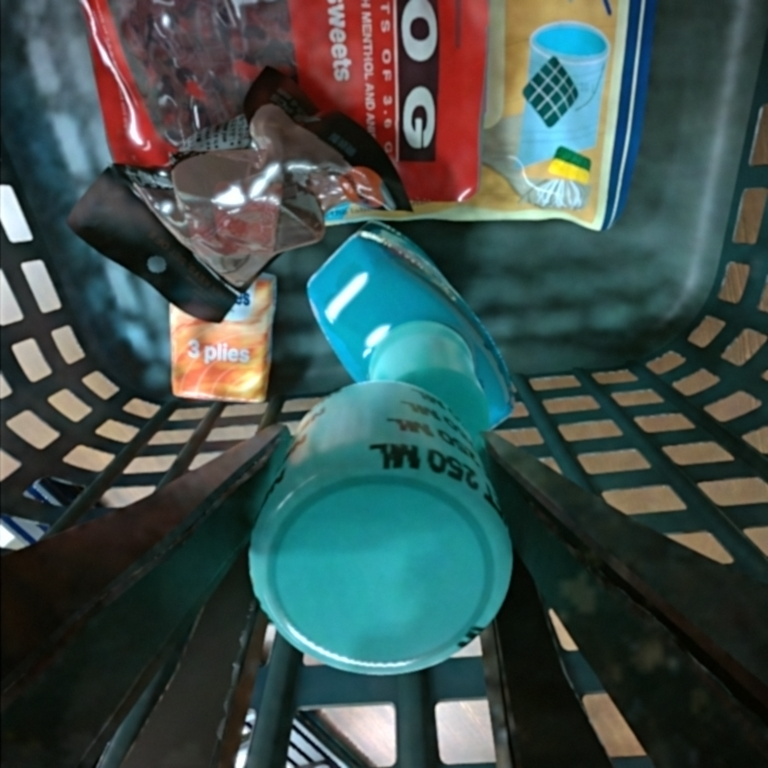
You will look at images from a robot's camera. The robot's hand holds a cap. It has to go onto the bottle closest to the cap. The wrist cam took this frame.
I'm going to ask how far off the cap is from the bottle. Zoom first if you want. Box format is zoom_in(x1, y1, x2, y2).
zoom_in(120, 300, 580, 760)
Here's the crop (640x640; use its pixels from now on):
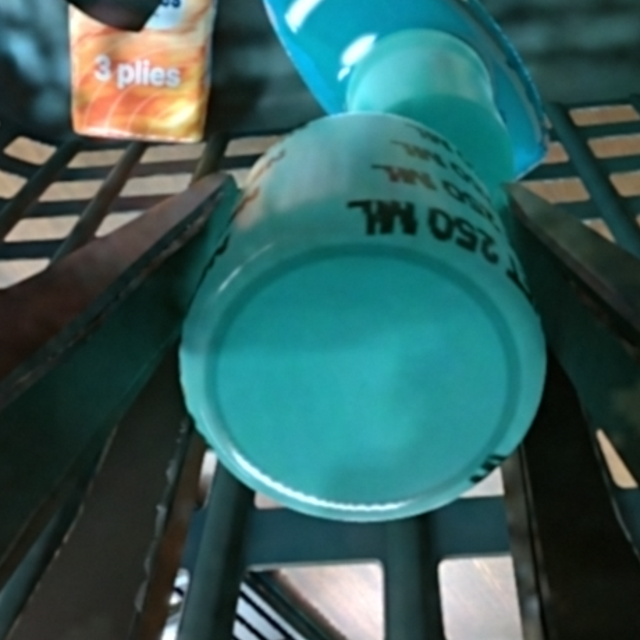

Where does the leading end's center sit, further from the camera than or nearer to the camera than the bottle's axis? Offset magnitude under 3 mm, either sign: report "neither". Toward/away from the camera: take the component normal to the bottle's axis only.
neither

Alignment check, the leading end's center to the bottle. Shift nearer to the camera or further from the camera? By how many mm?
2 mm nearer

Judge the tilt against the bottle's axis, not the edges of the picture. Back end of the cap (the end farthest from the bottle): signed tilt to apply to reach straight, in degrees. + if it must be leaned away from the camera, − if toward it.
9°

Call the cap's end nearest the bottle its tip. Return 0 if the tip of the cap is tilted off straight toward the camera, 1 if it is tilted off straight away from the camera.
1

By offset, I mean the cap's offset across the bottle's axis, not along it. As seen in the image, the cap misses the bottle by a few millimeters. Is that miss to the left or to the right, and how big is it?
To the left, 10 mm

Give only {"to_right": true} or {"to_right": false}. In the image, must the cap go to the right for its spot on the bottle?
{"to_right": true}

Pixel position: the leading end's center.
(364, 232)

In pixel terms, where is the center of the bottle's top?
(433, 174)

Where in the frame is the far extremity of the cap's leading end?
(376, 341)

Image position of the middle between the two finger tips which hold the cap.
(365, 229)

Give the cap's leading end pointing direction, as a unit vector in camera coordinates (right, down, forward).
[0.00, -0.25, 0.97]

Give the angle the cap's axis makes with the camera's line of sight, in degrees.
26

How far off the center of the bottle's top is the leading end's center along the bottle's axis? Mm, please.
11 mm

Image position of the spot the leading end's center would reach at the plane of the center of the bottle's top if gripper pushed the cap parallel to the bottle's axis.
(365, 189)

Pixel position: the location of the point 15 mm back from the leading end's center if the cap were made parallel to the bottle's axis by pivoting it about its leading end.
(362, 315)
